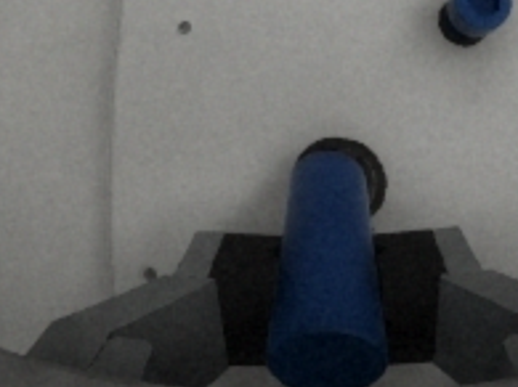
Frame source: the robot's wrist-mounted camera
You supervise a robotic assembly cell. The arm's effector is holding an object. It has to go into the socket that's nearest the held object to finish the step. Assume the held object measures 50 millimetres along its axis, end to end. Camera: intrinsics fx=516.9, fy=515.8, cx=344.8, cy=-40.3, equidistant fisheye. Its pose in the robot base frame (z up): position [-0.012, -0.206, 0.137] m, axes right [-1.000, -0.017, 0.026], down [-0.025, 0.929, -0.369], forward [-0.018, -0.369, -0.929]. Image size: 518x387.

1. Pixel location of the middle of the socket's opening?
(338, 184)
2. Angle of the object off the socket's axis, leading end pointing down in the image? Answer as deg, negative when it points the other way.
-28
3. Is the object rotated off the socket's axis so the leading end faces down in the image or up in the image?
Up
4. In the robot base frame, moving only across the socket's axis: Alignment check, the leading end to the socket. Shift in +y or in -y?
+y
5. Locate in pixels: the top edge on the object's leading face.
(327, 149)
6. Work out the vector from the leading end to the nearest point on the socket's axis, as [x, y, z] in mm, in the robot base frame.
[-2.5, 1.0, 0.0]
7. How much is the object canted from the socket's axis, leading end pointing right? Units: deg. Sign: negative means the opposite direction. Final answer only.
0
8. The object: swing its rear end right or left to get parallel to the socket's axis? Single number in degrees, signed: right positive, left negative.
0
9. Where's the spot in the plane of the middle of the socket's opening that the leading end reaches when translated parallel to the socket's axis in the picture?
(327, 180)
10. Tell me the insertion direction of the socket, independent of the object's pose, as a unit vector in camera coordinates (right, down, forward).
[-0.03, 0.37, 0.93]
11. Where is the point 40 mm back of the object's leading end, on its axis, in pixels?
(327, 317)
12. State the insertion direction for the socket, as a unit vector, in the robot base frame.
[0.00, 0.00, -1.00]
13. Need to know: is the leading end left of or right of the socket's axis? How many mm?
Left, 3 mm
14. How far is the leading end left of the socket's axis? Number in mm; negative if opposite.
3
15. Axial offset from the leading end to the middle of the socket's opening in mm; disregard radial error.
Unclear from nearly end-on: about 5 to 18 mm. A side view would settle it.
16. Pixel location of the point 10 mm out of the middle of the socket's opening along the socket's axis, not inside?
(339, 187)
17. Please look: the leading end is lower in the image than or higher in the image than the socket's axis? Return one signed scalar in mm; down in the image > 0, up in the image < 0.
-1
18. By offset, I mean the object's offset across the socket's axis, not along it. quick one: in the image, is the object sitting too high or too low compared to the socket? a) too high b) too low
a
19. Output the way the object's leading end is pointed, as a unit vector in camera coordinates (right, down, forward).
[-0.03, -0.12, 0.99]
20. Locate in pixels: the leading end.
(327, 182)
